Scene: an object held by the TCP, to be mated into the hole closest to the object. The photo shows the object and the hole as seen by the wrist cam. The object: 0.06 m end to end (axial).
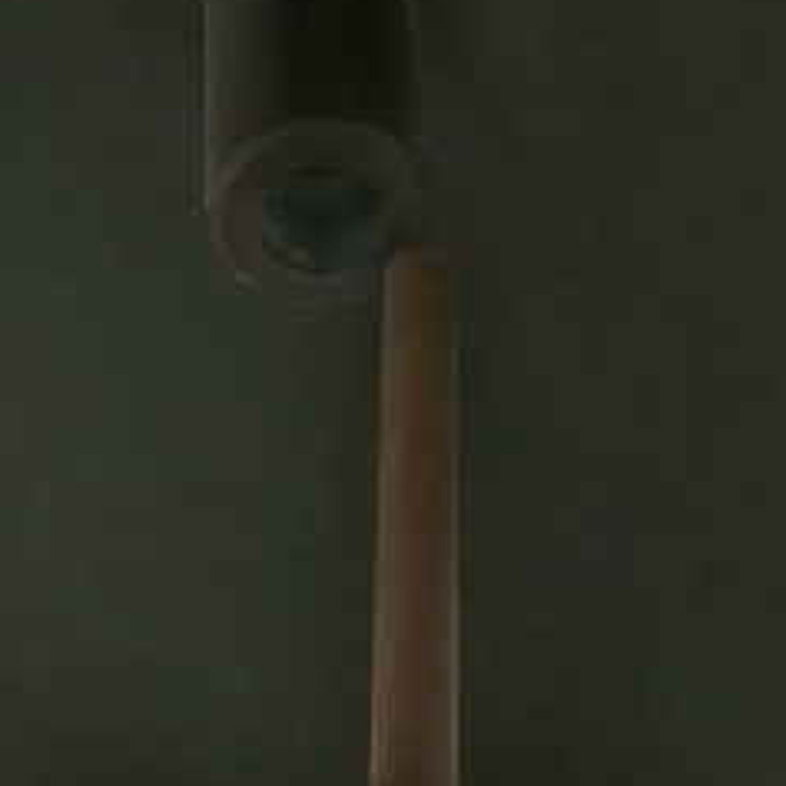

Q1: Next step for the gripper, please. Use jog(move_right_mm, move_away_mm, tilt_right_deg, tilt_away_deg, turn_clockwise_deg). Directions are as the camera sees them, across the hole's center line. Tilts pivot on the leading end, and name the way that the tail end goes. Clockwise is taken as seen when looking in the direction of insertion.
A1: jog(-3.2, -1.0, 4, -1, 0)

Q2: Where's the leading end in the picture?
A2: [420, 271]

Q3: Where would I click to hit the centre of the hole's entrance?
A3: [323, 220]

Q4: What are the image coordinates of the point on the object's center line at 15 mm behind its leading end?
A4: [416, 563]

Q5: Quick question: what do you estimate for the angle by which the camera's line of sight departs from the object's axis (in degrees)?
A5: 37

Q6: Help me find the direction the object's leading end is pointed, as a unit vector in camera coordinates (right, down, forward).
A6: [0.00, -0.67, 0.74]

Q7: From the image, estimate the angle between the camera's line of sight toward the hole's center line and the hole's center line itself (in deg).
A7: 35

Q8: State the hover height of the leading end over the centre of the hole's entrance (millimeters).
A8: 2

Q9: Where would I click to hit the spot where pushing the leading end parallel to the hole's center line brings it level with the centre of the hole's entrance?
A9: [417, 236]

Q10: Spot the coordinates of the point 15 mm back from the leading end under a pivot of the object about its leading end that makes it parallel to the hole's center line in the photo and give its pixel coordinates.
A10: [448, 558]
